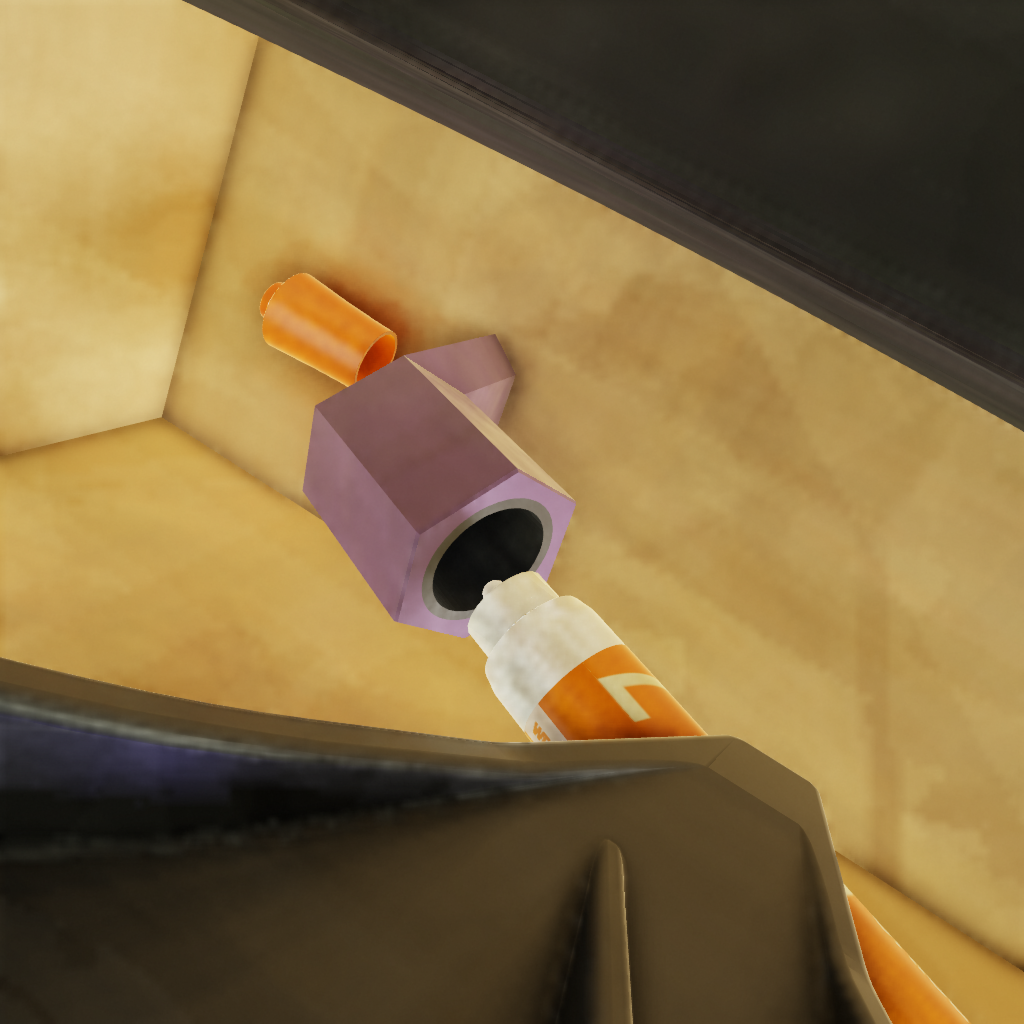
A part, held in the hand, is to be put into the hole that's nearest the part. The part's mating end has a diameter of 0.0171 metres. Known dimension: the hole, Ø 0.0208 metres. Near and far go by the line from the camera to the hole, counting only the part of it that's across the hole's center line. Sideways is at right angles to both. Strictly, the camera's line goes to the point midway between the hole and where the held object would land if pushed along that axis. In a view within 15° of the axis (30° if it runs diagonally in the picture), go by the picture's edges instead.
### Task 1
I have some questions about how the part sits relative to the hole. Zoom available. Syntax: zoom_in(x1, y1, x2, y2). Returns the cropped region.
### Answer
zoom_in(210, 420, 650, 860)
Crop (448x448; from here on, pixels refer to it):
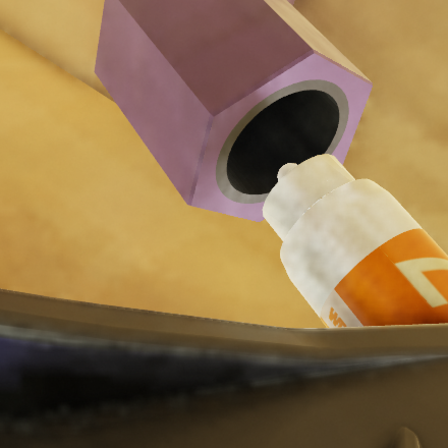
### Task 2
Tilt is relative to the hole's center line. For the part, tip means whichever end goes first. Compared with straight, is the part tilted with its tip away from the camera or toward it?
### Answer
It's tilted with its tip toward the camera.
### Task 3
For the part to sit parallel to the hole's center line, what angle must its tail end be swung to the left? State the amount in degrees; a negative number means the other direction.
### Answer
-0.1
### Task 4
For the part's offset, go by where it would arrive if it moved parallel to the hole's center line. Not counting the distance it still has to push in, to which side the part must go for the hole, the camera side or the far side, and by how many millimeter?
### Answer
To the far side, 11 mm.
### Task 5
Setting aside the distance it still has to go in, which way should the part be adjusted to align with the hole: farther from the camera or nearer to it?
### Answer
Farther
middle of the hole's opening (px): (284,143)
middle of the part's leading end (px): (283,167)
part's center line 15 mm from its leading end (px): (350,247)
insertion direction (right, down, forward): [-0.56, -0.59, 0.59]
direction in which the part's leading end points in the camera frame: [-0.59, -0.65, 0.48]
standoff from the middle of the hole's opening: 10 mm
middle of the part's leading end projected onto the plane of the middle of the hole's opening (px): (245,121)
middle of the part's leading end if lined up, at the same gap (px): (322,187)
